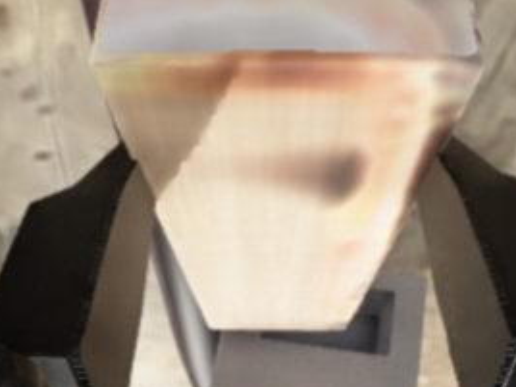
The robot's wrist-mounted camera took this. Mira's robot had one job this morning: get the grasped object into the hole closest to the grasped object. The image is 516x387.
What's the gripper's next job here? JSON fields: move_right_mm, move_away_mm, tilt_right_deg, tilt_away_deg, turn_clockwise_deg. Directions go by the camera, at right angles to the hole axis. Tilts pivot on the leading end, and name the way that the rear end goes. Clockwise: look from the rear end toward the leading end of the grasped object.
{"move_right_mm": 18.4, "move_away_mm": -1.2, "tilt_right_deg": 0, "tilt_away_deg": 2, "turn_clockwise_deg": 9}

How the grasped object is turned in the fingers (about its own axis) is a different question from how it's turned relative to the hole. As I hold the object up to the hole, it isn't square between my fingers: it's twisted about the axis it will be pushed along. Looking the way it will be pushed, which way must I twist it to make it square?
Counterclockwise
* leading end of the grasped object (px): (277, 297)
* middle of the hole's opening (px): (327, 314)
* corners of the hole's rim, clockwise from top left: (266, 272), (396, 291), (389, 356), (255, 337)
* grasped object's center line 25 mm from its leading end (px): (278, 278)
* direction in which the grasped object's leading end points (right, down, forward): [0.06, 0.39, 0.92]

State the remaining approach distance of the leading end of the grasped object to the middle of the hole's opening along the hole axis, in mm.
Unclear from this far: about 0 to 19 mm. A closer look would help.
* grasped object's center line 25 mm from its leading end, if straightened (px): (278, 275)
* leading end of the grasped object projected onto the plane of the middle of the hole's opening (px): (277, 302)
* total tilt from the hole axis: 2°
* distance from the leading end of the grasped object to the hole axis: 18.4 mm
